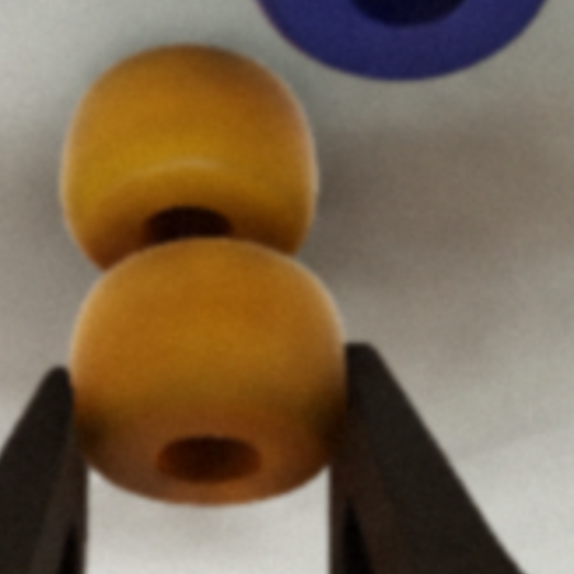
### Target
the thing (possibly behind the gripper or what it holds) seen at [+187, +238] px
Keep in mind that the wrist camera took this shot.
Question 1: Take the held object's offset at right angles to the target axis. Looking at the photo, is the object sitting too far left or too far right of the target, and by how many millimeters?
Too far right, 2.3 mm
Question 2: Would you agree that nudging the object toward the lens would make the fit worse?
No
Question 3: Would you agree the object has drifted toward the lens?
No
